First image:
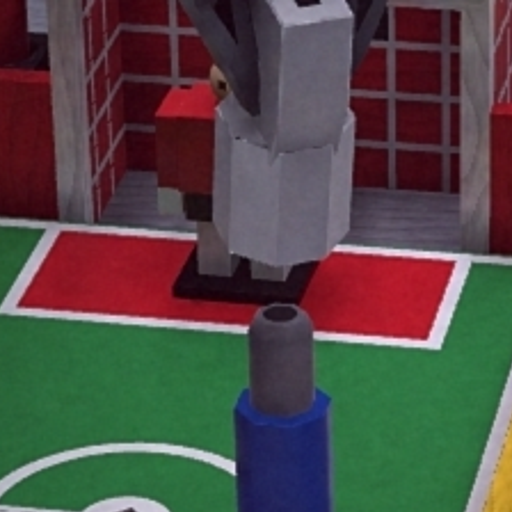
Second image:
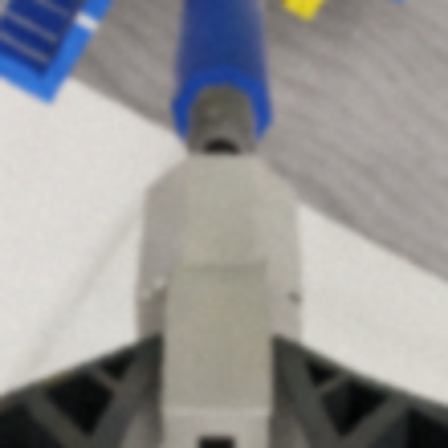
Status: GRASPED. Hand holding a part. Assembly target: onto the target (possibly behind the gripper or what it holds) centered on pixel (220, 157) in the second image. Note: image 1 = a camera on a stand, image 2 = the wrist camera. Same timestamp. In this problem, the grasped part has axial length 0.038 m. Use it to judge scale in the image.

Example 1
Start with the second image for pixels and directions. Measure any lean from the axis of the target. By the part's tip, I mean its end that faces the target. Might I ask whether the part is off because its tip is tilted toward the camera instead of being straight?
Yes
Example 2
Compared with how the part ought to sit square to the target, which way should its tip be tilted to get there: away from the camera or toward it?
Away from the camera
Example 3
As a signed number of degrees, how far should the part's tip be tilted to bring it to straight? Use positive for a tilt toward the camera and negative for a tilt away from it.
-11°
